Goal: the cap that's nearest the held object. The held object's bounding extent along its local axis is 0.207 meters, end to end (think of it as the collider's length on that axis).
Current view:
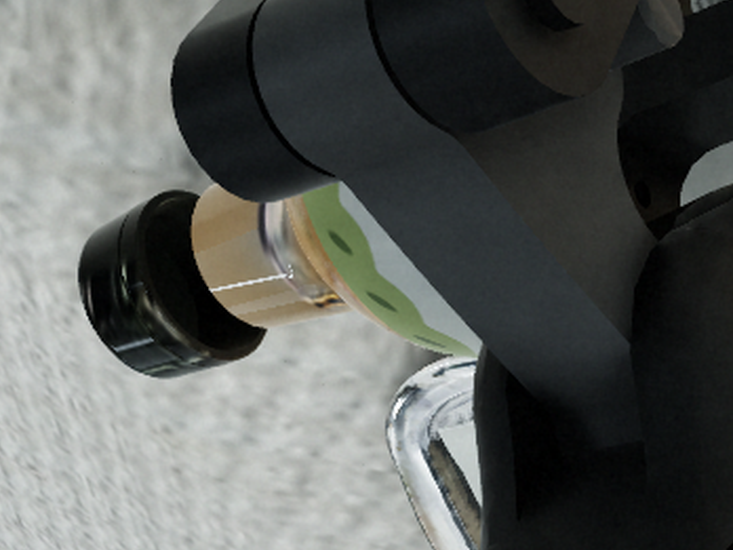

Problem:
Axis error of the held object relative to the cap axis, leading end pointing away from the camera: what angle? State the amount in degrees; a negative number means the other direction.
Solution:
+6
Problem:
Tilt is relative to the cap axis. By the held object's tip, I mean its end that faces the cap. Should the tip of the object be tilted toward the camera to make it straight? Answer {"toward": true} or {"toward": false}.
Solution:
{"toward": true}
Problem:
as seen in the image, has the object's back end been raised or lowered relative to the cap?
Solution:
it's been lowered.
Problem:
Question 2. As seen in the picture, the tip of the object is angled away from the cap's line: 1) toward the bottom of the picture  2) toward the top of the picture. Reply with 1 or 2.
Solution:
2
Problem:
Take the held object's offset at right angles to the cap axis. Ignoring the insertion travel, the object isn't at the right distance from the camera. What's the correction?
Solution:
Move it farther from the camera.
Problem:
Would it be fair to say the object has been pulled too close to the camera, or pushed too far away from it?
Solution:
pulled
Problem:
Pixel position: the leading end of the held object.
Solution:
(251, 253)
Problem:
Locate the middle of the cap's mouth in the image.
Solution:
(206, 273)
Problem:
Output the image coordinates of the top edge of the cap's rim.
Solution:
(169, 198)
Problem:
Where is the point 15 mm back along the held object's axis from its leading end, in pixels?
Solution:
(313, 230)
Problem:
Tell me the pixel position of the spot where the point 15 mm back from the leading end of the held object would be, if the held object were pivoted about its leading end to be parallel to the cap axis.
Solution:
(316, 224)
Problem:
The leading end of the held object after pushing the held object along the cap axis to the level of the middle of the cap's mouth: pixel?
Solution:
(200, 275)
